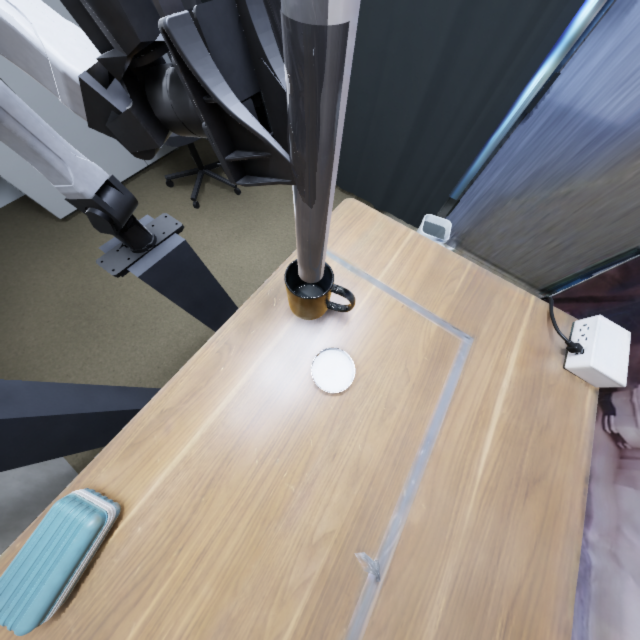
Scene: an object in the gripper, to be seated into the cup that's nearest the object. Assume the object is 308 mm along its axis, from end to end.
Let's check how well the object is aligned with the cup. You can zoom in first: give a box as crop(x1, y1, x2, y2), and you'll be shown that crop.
crop(270, 200, 410, 340)
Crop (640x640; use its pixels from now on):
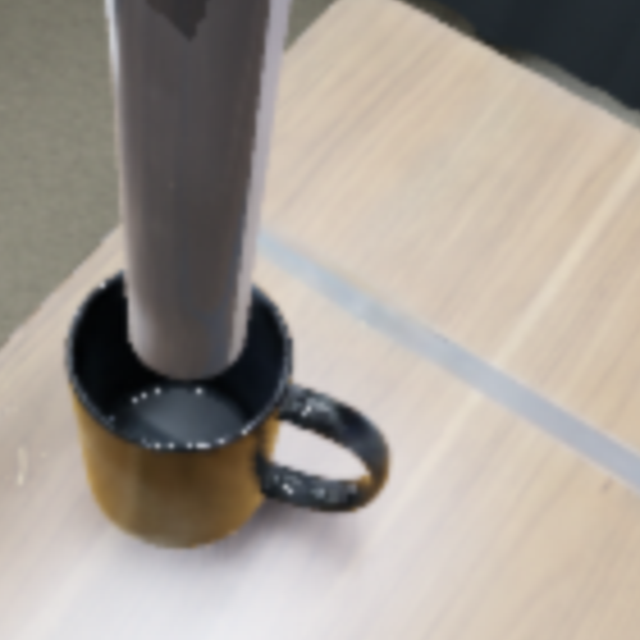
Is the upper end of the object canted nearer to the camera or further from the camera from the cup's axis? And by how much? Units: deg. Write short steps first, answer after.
Leading end at (187, 332)
50 mm back along its center line: (190, 247)
If it were straight, that would be at (190, 247)
The difference has a component of 0.1 px further from the camera
At about 2.34 px/mm, that's 0.1 / 2.34 = 0.0 mm
Its upper end leans asin(0.0 / 50) = 0° that way
Answer: 0°
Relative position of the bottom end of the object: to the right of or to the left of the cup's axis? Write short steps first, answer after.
Leading end at (187, 332), cup at (180, 349)
Gap along the axis ≈ 2.8 mm
Pushed straight in, it lands at (187, 336)
Its miss has a component of 7.0 px to the right
Scale that way ≈ 2.5 px/mm
Offset = 7.0 / 2.5 = 2.8 mm
Answer: Right
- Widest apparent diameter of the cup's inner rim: 213 px
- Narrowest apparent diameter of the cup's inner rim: 181 px
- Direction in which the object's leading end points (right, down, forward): [-0.06, 0.36, 0.93]
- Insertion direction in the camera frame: [-0.06, 0.36, 0.93]
